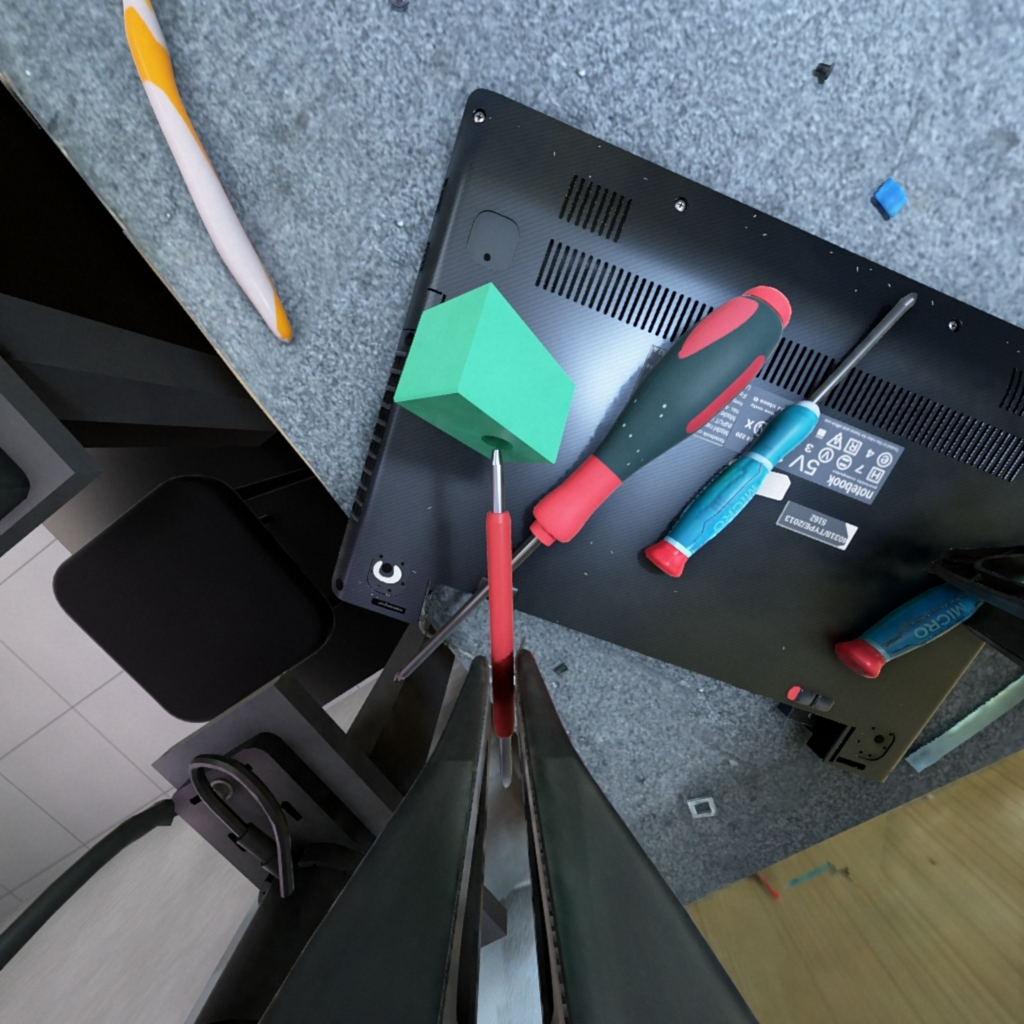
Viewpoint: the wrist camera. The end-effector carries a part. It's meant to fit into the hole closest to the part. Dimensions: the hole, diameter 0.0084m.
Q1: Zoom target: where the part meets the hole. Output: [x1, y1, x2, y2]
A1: [370, 390, 540, 560]
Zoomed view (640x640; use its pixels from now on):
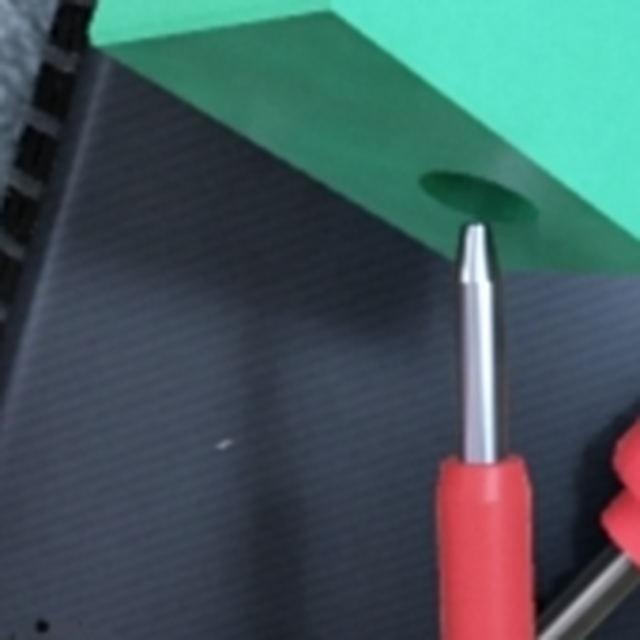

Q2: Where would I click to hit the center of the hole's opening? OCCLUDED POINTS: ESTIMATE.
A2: (479, 198)

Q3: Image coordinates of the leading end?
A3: (475, 223)

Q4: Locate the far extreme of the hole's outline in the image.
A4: (473, 216)

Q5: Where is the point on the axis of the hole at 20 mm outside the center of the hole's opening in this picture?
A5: (394, 487)

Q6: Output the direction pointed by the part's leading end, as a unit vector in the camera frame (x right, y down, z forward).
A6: [-0.02, -0.99, -0.17]

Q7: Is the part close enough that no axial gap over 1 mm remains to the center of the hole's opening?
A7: yes

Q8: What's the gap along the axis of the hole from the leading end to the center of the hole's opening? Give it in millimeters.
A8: 0.6 mm

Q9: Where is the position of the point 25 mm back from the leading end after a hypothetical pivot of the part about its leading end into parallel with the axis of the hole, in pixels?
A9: (373, 573)

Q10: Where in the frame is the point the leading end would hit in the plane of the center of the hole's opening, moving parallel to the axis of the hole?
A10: (478, 214)

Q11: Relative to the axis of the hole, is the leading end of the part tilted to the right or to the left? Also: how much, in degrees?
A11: left, 18 degrees

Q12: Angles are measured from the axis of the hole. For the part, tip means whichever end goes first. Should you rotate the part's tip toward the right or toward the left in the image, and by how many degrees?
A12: Toward the right, 18°

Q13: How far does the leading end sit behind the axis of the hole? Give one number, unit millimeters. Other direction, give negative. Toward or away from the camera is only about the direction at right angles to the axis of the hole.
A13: 3.5

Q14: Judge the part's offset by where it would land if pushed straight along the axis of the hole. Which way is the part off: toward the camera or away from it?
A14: Away from the camera, 3.5 mm.

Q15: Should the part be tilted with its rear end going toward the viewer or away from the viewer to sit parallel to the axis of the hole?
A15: toward

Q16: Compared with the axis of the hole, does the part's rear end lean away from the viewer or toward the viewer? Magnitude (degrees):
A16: away, 16 degrees

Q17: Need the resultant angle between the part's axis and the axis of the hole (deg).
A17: 24 degrees
